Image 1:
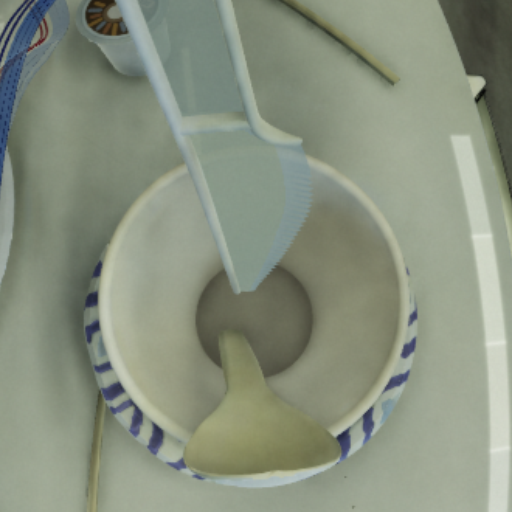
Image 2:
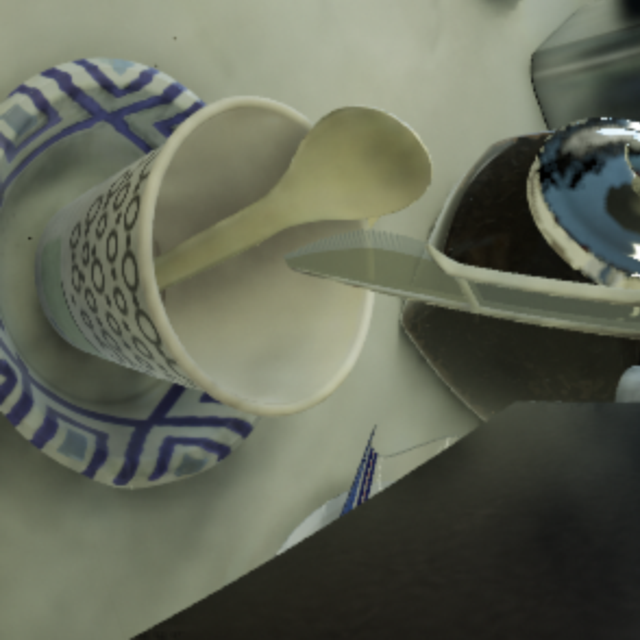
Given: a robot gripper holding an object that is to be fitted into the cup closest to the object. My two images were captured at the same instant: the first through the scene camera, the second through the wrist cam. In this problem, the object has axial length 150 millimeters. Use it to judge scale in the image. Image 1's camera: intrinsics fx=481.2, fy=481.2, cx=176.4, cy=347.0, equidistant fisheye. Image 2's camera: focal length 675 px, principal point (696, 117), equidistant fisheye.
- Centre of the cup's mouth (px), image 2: (276, 255)
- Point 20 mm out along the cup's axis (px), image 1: (253, 286)
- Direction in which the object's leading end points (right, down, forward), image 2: [-0.94, 0.00, 0.35]
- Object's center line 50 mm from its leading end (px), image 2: (410, 289)
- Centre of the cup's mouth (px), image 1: (253, 295)
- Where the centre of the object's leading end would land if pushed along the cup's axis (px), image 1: (246, 292)
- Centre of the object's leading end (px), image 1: (246, 291)
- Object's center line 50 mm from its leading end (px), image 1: (214, 191)
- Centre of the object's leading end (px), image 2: (285, 261)

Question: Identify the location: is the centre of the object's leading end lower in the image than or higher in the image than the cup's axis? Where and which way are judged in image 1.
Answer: Higher

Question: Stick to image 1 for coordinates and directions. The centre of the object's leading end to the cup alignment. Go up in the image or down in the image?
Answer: Down
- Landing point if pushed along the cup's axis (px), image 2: (277, 262)

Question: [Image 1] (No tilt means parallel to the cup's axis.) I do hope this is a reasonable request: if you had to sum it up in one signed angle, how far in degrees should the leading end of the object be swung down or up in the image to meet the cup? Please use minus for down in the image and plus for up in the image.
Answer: +13°

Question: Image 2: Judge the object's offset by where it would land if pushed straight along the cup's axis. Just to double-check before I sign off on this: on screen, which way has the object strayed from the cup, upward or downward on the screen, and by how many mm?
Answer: Downward, 2 mm
